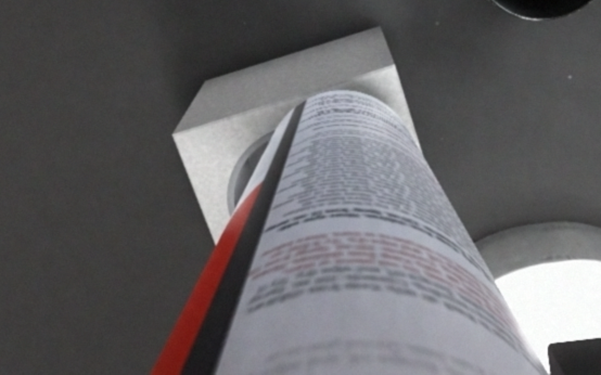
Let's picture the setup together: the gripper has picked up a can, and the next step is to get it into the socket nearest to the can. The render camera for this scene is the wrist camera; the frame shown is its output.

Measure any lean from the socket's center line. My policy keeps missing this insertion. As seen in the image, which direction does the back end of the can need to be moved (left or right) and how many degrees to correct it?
Right, 1.7 degrees
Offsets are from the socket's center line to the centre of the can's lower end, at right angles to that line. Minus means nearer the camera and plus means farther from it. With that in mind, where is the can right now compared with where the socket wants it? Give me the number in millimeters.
-19 mm
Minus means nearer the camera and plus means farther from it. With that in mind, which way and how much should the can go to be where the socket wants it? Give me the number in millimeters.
+19 mm
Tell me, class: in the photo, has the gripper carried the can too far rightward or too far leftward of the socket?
It has carried it too far rightward.
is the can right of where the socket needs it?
yes
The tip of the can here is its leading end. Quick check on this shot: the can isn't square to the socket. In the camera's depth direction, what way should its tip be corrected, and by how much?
Toward the camera, 15.8°
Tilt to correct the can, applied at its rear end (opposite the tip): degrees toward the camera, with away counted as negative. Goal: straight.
-15.8°
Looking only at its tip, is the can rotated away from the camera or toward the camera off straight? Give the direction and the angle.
Away from the camera, 15.8°
